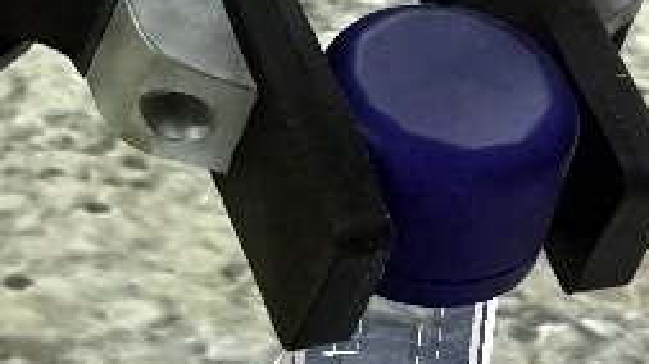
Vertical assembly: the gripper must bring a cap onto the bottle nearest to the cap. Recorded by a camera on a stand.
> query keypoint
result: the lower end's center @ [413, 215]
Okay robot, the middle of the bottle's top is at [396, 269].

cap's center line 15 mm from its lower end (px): [443, 117]
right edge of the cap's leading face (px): [541, 243]
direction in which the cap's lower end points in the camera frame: [-0.21, 0.74, 0.64]
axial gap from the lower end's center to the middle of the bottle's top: 6.2 mm
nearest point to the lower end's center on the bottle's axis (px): [401, 220]
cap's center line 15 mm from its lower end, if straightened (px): [425, 95]
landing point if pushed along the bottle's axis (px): [407, 264]
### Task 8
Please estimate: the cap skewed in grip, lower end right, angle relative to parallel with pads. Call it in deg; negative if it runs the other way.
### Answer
-1
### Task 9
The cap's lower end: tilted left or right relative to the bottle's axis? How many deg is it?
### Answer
8 degrees left
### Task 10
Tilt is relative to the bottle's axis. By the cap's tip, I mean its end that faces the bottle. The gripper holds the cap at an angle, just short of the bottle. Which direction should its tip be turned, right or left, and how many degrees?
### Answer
Right, 8 degrees
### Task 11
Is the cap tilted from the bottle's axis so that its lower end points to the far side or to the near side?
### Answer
far side
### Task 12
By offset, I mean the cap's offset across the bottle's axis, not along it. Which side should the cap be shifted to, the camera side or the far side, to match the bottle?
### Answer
The camera side, 1.4 mm.
